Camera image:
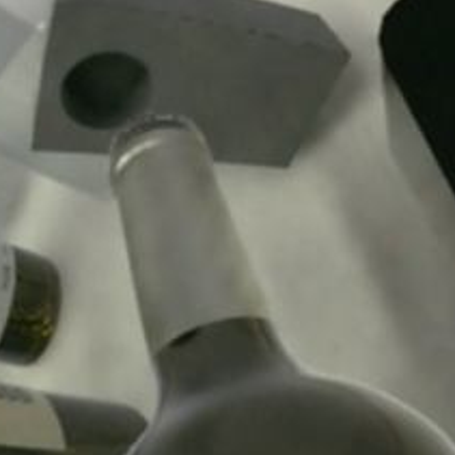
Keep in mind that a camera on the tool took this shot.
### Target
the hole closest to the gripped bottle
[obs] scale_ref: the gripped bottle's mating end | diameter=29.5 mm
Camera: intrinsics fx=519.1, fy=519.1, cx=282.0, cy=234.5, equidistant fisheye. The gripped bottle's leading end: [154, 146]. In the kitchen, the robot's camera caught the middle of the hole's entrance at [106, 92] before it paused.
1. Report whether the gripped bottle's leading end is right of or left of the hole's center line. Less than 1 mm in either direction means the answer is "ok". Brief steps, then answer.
Leading end at [154, 146], hole at [106, 92]
Gap along the axis ≈ 25.3 mm
Pushed straight in, it lands at [142, 97]
Its miss has a component of 33.8 px right
Scale that way ≈ 3.06 px/mm
Offset = 33.8 / 3.06 = 11.0 mm
Answer: Right
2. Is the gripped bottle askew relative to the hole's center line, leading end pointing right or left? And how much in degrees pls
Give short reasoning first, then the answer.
Leading end at [154, 146]
50 mm back along its center line: [195, 286]
If it were straight, that would be at [192, 285]
The difference has a component of 3.0 px right
At about 4.24 px/mm, that's 3.0 / 4.24 = 0.7 mm
Its tail end leans asin(0.7 / 50) = 1° that way, so its leading end points left
Answer: Left, 1 deg
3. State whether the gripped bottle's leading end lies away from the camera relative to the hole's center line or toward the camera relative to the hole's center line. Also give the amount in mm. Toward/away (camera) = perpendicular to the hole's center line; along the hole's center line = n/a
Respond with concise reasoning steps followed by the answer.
Leading end at [154, 146], hole at [106, 92]
Gap along the axis ≈ 25.3 mm
Pushed straight in, it lands at [142, 97]
Its miss has a component of 12.6 px away from the camera
Scale that way ≈ 2.47 px/mm
Offset = 12.6 / 2.47 = 5.1 mm
Answer: Away, 5.1 mm
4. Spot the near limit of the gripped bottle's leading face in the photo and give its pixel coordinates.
[148, 111]
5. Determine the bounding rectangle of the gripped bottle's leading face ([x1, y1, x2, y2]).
[109, 109, 198, 179]
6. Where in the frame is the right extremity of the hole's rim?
[152, 82]
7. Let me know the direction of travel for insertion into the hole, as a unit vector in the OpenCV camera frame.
[-0.33, -0.76, 0.56]
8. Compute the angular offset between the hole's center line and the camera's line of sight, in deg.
35 deg
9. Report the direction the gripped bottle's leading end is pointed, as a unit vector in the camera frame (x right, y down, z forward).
[-0.34, -0.76, 0.55]
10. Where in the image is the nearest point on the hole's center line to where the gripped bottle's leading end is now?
[114, 142]
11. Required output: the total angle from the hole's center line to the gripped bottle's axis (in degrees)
1 deg
